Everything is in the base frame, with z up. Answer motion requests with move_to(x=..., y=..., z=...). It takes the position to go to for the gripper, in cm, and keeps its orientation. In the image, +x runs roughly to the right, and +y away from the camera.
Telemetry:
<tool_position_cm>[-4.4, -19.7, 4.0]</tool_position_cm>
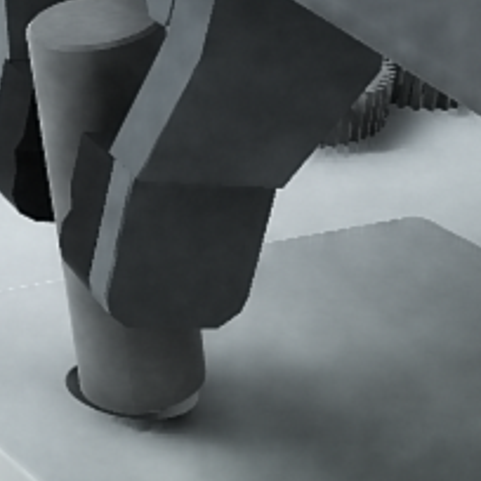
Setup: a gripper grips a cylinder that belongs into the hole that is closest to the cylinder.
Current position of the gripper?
[-4.4, -19.7, 4.0]
